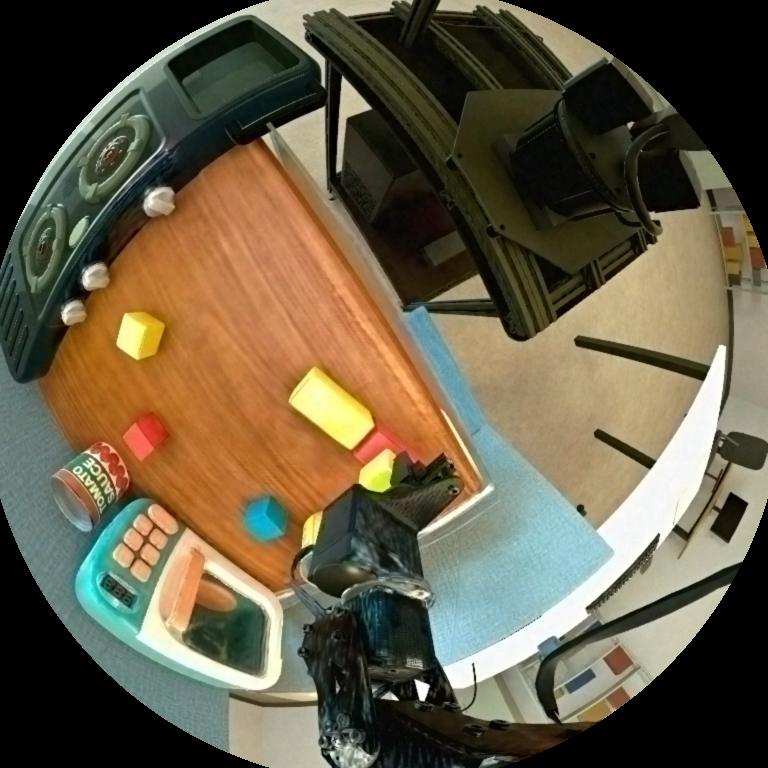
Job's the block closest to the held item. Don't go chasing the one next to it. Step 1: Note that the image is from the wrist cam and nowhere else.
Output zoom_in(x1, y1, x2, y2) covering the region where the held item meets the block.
zoom_in(310, 350, 480, 520)
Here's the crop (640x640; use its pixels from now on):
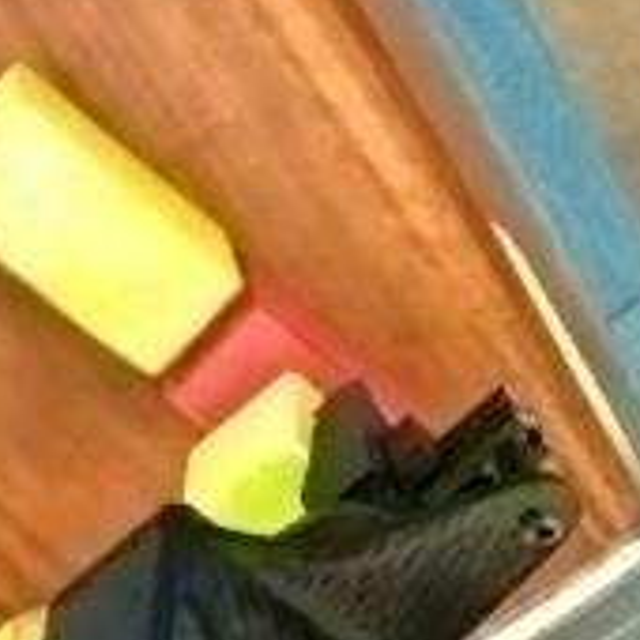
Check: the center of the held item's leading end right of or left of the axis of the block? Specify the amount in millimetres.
7.2 mm left
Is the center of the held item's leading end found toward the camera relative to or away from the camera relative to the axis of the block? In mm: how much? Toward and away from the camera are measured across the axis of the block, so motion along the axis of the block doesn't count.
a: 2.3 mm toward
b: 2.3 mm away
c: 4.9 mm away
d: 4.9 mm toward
a
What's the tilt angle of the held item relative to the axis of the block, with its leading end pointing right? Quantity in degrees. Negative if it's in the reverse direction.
9.1
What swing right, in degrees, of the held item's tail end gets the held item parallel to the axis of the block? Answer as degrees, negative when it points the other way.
9.1
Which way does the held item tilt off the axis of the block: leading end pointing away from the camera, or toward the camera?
Away
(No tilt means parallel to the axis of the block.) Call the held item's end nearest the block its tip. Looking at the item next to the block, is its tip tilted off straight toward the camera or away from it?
Its tip is tilted off away from the camera.
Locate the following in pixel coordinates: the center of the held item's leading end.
x=288, y=454
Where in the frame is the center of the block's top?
x=315, y=430
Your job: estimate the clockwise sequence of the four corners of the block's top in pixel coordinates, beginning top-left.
x=257, y=299, x=457, y=454, x=366, y=540, x=160, y=399
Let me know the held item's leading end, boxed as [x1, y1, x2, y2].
[185, 364, 390, 536]
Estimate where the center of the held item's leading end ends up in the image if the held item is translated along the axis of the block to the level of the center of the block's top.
x=280, y=433
